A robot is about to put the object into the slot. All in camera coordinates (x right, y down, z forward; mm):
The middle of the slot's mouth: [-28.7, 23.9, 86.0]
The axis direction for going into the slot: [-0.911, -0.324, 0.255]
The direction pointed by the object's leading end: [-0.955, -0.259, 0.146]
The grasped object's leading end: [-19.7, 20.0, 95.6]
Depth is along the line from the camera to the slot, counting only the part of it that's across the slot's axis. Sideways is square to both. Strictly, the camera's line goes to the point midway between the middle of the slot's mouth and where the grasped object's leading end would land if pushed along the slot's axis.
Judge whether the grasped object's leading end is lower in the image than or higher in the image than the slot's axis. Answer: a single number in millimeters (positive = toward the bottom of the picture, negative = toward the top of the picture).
-9.9
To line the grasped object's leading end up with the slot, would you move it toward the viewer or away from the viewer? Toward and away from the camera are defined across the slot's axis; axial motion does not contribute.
toward
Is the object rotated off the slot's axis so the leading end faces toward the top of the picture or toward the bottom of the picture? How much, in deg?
6.2 degrees down
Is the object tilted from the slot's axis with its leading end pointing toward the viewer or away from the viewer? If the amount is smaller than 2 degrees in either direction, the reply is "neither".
toward
